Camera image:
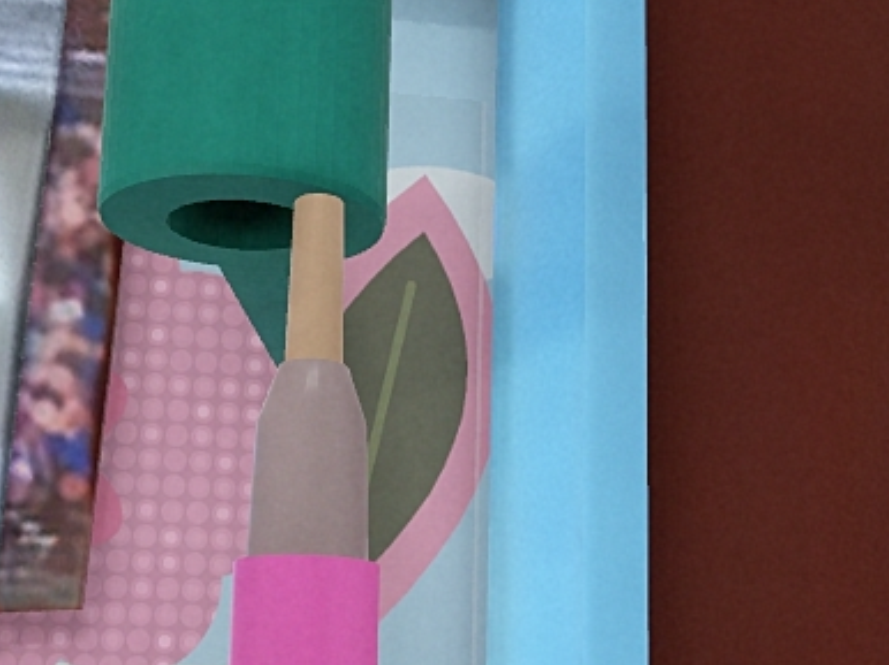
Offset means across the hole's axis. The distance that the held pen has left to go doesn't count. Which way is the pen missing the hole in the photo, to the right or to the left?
It's missing it to the right.
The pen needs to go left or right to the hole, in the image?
Left
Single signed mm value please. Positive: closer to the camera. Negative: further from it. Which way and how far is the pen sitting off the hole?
10.1
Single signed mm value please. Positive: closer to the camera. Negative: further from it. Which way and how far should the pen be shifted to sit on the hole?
-10.1
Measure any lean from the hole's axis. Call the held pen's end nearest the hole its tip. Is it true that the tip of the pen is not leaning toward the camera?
Yes
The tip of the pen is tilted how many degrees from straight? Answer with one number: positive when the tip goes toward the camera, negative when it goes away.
-4°
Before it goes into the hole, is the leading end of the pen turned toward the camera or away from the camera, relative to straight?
away
